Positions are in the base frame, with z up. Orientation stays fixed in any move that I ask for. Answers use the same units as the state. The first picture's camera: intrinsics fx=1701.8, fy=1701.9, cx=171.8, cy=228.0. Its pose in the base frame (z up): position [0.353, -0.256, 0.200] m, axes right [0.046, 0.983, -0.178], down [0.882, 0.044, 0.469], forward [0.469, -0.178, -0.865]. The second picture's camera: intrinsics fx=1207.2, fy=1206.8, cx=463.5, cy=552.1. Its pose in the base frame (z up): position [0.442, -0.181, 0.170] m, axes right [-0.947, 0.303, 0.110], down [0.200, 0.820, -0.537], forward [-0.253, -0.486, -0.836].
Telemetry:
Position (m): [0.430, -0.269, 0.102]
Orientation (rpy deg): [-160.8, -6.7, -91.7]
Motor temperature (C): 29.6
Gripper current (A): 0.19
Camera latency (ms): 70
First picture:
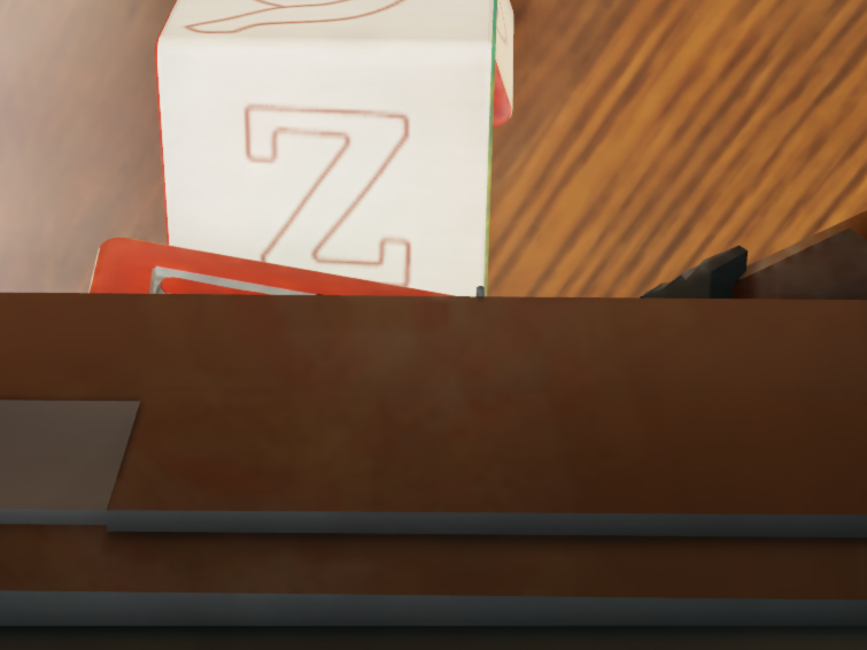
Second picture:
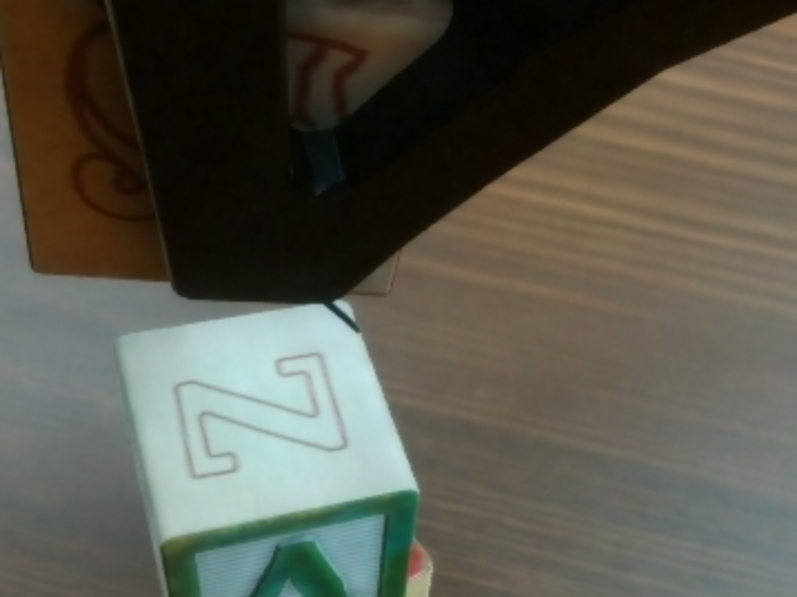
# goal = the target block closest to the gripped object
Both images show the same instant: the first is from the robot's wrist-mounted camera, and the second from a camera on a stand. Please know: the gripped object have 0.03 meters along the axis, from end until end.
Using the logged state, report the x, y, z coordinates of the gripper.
[0.430, -0.269, 0.102]

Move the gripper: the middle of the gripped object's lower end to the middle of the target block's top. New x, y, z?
[0.427, -0.269, 0.066]
